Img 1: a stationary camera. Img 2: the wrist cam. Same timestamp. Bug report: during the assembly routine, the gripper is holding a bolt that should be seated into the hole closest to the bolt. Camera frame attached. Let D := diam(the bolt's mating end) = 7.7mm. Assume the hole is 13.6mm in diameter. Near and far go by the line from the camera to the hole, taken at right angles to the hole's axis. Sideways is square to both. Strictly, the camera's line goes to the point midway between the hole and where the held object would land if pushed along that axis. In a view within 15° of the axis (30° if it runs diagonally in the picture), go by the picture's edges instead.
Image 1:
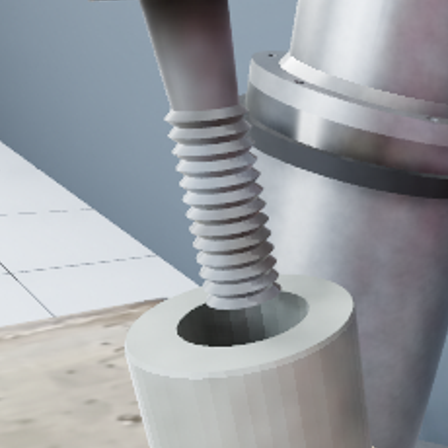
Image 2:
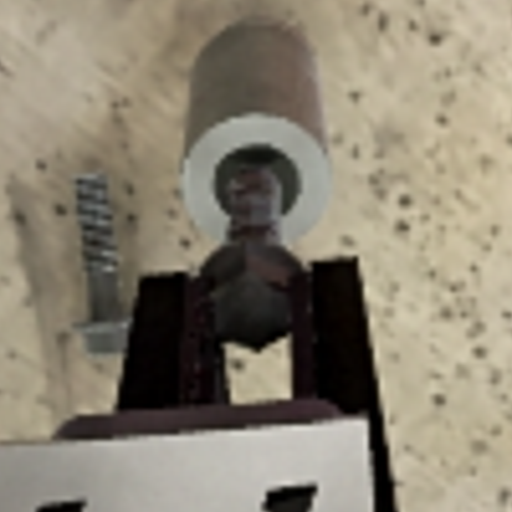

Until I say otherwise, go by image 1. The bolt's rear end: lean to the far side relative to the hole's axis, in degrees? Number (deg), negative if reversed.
+1

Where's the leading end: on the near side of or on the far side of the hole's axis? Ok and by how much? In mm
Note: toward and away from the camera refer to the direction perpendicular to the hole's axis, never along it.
0.1 mm to the far side

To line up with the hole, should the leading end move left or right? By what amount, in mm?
0.4 mm left
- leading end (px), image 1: [244, 293]
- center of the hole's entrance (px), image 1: [244, 316]
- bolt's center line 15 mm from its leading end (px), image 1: [216, 156]
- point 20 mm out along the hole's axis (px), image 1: [210, 133]
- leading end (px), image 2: [254, 189]
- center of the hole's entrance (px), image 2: [256, 184]
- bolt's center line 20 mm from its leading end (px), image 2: [253, 252]
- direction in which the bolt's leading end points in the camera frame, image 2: [0.00, -0.45, 0.90]
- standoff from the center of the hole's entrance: 2.5 mm
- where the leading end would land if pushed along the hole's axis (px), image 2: [254, 182]
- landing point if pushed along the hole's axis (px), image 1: [248, 315]

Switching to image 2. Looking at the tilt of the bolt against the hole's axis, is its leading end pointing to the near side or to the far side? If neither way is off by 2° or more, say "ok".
ok
